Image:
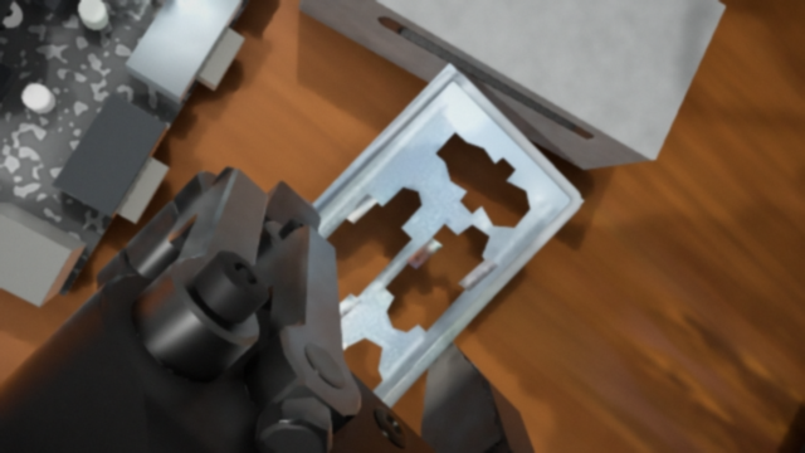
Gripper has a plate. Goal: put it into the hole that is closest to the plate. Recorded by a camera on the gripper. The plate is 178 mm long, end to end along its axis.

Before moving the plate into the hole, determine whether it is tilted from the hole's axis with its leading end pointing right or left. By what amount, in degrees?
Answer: Right, 18°
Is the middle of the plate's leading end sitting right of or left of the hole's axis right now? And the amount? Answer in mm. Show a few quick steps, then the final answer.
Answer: Leading end at (522, 131), hole at (488, 79)
Gap along the axis ≈ 8.5 mm
Pushed straight in, it lands at (536, 101)
Its miss has a component of 52.2 px right
Scale that way ≈ 3.9 px/mm
Offset = 52.2 / 3.9 = 13.4 mm
=> Right, 13.4 mm
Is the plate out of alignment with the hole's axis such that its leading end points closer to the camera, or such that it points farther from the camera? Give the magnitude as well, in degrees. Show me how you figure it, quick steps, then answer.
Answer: If it were straight, the plate would be seen about 74° from end-on
It's seen about 73° from end-on
Its rear end leans 74 - 73 = 1° closer to the camera, so its leading end points farther from the camera
=> Farther, 1°
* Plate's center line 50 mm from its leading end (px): (386, 272)
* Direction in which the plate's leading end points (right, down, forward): [0.69, -0.72, 0.09]
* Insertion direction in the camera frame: [0.44, -0.90, 0.09]
